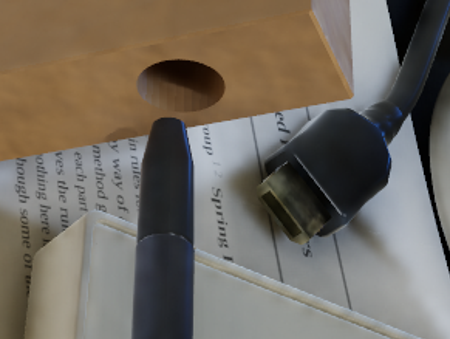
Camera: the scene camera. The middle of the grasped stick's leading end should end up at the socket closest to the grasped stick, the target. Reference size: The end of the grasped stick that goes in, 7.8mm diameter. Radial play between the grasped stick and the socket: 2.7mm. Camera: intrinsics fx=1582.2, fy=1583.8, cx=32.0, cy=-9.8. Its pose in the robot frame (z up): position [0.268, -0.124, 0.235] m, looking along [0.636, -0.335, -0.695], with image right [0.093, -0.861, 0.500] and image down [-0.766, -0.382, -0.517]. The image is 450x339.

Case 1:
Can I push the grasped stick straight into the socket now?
Yes. It's lined up and straight, so slide it straight in.
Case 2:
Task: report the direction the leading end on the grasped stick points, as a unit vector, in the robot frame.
[1.00, 0.01, 0.00]
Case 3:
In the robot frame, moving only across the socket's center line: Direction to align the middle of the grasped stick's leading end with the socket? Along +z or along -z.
+z
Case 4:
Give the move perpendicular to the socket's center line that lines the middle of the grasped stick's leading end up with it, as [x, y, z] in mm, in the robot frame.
[0.0, -0.5, 2.0]
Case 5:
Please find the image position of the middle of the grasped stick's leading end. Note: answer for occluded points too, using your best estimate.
[169, 121]
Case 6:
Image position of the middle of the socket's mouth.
[180, 86]
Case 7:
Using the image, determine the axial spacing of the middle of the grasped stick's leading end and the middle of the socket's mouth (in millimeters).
5.5
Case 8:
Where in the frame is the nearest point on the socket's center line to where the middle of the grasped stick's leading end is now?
[179, 116]
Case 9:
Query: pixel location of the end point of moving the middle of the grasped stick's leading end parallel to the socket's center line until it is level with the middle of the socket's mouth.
[170, 91]
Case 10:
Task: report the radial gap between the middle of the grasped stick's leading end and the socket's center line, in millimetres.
2.1
